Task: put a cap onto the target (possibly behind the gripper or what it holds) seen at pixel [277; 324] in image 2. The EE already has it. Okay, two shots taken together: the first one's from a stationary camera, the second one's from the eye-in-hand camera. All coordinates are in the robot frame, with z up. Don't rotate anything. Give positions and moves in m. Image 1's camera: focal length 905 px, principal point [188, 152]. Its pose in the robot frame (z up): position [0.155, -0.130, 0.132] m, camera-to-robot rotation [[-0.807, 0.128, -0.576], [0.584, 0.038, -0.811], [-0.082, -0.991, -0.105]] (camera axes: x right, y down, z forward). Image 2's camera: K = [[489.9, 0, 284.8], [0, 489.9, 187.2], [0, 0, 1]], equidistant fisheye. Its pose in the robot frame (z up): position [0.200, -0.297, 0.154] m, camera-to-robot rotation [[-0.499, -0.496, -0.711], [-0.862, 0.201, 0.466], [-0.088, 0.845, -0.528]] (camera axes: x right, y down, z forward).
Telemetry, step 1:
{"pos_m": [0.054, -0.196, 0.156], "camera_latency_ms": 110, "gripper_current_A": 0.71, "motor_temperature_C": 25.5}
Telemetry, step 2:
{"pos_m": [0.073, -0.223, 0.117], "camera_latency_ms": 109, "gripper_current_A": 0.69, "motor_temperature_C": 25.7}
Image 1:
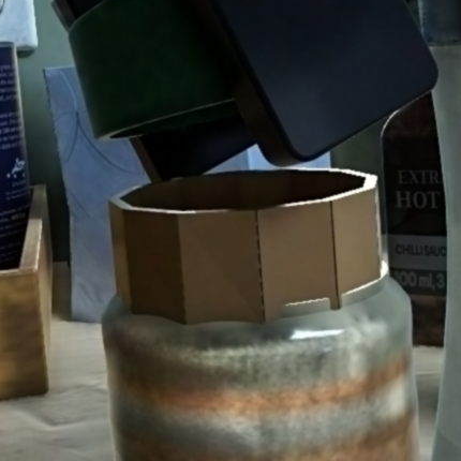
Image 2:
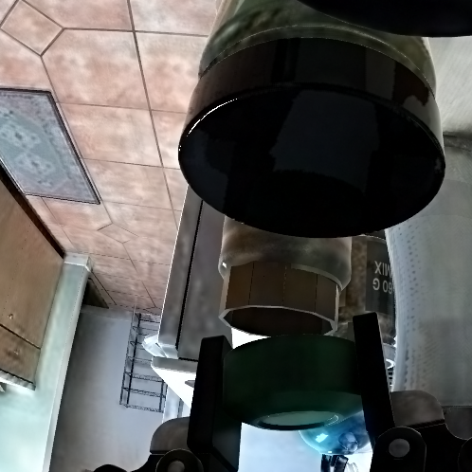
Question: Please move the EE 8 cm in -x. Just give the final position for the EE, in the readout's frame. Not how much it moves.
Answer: [-0.007, -0.223, 0.117]

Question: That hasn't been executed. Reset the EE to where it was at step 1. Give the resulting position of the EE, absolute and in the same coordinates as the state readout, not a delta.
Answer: [0.054, -0.196, 0.156]
